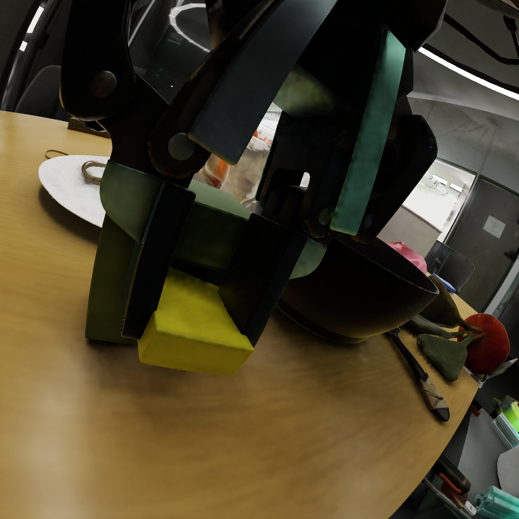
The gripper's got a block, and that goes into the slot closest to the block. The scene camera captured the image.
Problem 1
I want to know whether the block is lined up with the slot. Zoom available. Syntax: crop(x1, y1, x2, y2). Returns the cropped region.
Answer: crop(80, 230, 250, 400)
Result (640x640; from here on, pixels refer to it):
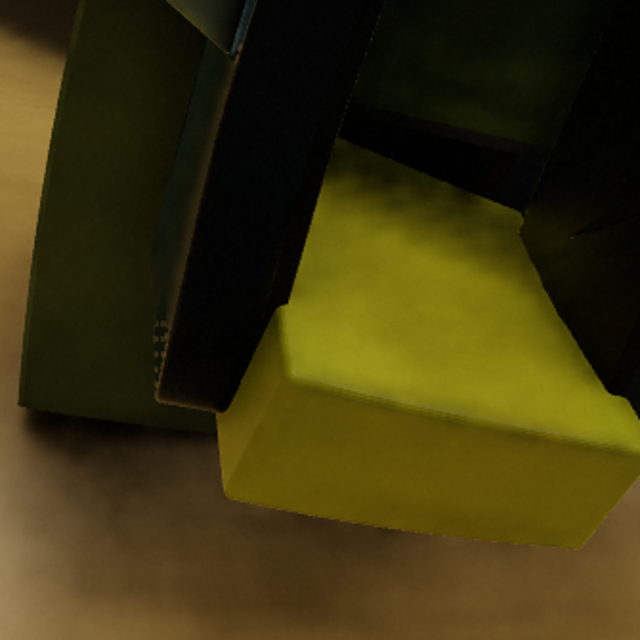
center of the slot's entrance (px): (360, 177)
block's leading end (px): (368, 208)
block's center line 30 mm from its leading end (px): (448, 453)
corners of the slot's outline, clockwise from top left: (230, 88), (520, 153), (473, 251), (197, 201)
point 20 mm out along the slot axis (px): (400, 323)
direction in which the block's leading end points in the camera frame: [-0.42, -0.46, 0.78]
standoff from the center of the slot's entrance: 5 mm
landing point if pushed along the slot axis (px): (359, 173)
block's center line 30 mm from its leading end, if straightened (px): (446, 473)
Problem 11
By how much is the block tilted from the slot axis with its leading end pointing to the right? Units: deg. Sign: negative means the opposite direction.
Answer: -1
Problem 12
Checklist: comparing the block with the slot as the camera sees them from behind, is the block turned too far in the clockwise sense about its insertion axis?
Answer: Yes
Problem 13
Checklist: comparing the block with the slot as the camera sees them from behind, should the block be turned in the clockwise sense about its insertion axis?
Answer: No
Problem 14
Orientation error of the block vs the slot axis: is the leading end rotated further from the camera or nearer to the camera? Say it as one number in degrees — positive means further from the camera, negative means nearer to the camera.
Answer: 4
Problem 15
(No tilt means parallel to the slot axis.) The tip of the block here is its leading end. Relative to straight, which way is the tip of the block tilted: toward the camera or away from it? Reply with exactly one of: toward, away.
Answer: away
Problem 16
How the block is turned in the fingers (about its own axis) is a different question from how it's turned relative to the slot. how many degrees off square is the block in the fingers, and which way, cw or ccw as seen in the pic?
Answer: 9° cw
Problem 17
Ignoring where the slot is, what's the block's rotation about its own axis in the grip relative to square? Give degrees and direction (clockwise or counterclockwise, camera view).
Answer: 9° clockwise
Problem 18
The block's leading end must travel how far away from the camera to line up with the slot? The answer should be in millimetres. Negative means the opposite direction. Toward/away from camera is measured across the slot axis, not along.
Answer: 0
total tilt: 4 deg
